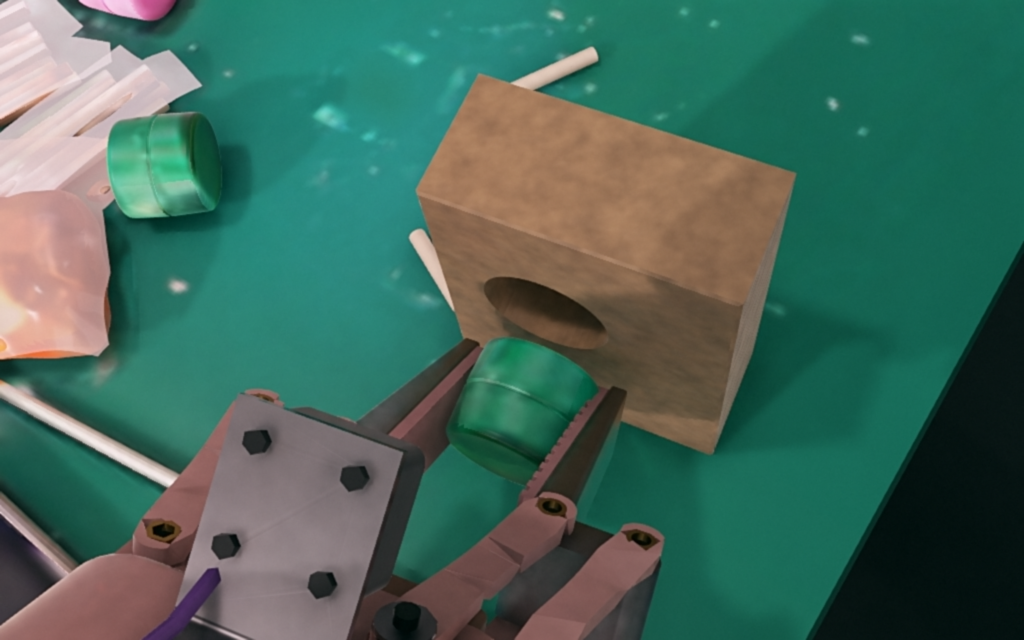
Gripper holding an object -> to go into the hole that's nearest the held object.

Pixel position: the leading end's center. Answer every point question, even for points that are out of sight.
(544, 368)

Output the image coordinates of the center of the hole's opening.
(545, 313)

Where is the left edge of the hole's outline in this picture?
(483, 285)

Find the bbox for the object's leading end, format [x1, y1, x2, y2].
[487, 334, 602, 400]

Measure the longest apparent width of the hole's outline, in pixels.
135 px

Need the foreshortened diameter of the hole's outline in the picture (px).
49 px

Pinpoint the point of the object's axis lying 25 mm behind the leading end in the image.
(501, 455)

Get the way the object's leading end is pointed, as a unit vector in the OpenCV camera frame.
[0.42, -0.84, 0.35]

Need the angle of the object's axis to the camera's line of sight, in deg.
70.9°

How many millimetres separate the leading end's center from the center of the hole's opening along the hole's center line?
10 mm

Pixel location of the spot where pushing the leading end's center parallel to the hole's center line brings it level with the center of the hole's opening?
(560, 332)

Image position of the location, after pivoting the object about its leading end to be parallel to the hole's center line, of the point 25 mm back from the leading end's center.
(503, 456)

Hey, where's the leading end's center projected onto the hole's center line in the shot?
(528, 349)

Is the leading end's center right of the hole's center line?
Yes

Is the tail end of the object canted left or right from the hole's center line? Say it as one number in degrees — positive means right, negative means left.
-1.0

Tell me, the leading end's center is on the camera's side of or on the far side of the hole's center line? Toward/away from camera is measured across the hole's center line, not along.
Far side

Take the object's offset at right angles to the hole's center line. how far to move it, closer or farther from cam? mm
closer, 7 mm
